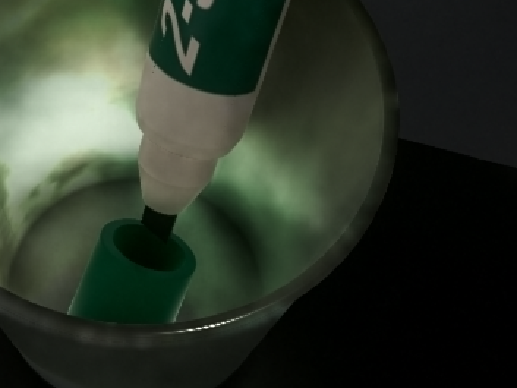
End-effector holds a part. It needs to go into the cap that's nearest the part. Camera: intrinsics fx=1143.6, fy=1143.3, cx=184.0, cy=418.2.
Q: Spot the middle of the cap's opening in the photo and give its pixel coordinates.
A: [149, 247]
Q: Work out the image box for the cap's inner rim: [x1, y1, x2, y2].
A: [112, 224, 185, 271]
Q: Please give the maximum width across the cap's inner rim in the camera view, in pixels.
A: 77 px
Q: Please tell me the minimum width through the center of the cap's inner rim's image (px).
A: 40 px
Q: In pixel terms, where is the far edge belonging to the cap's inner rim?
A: [156, 229]
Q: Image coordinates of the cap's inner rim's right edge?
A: [185, 262]
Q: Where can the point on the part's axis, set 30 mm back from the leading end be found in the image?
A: [208, 69]
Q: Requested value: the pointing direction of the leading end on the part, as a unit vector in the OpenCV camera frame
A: [-0.26, 0.68, 0.68]
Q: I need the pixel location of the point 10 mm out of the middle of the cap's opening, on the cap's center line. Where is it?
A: [170, 195]
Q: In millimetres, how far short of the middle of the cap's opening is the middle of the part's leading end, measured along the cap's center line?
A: 1 mm
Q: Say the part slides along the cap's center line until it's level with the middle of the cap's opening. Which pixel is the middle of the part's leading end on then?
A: [154, 243]
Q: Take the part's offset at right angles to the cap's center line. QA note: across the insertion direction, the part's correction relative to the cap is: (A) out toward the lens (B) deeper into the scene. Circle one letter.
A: A
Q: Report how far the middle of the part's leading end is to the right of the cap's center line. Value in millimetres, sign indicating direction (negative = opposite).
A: 1
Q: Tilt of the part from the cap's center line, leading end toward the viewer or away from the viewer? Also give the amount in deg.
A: Away, 5°
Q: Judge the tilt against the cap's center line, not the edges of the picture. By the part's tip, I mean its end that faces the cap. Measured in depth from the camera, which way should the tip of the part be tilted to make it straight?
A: Toward the camera
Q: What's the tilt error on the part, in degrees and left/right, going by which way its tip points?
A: 4° right
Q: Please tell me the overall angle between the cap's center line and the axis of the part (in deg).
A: 7°
